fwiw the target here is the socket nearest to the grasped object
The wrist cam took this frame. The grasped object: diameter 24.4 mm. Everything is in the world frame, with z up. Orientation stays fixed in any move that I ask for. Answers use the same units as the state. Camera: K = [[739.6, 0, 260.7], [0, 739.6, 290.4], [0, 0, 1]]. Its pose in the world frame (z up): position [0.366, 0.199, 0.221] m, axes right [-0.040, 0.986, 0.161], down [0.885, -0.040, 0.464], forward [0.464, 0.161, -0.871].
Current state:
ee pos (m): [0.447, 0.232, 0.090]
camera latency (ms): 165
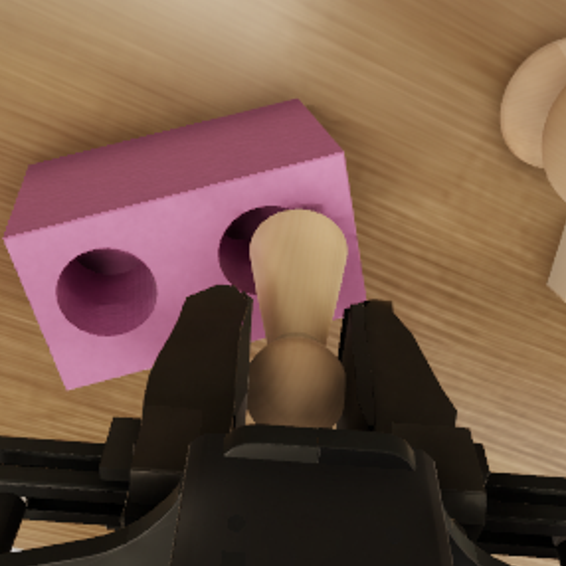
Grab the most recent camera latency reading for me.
165 ms

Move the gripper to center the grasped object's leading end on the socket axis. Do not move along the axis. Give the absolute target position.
[0.449, 0.225, 0.090]

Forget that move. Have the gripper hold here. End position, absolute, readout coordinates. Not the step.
[0.447, 0.232, 0.090]
